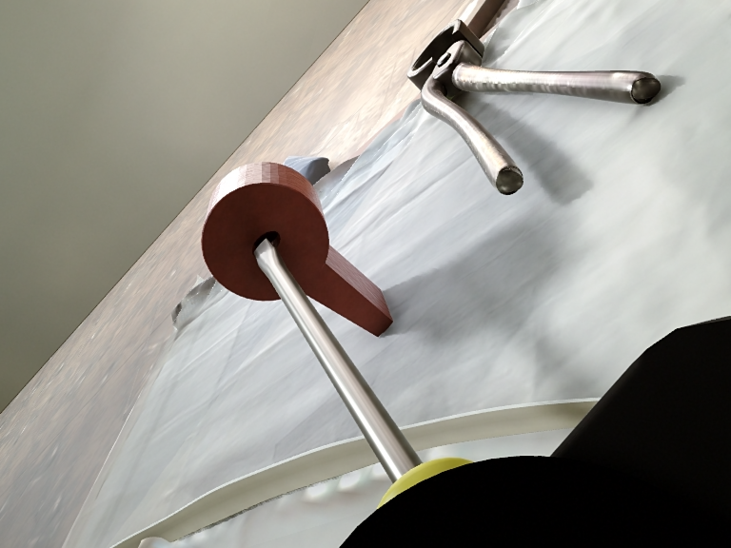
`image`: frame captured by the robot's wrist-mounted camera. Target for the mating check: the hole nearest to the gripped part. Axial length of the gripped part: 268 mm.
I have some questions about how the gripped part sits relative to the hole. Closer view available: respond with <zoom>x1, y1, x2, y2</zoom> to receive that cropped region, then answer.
<zoom>220, 190, 320, 290</zoom>
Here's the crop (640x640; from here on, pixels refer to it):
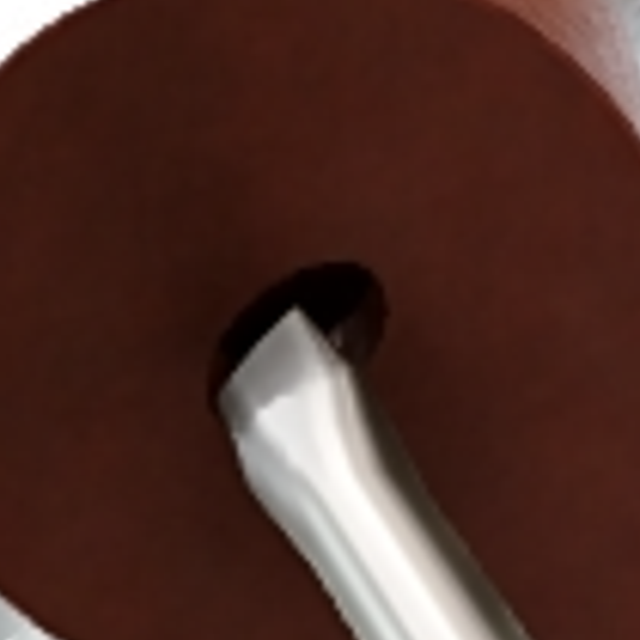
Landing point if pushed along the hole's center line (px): (258, 346)
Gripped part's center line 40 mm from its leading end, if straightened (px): (254, 628)
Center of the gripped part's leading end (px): (258, 356)

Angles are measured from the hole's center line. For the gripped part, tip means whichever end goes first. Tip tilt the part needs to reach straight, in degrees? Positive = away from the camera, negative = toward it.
-2°

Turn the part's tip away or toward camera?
toward
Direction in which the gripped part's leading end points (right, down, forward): [-0.35, -0.36, 0.86]

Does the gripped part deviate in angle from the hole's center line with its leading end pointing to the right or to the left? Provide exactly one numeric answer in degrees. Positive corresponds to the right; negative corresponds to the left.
-12

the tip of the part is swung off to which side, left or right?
left

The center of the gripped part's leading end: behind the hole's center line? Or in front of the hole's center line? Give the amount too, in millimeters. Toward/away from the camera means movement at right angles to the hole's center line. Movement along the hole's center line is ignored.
0 mm
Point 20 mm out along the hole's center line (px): (297, 473)
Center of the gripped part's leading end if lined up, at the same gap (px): (296, 358)
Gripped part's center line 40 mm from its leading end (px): (418, 601)
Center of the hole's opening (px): (296, 348)
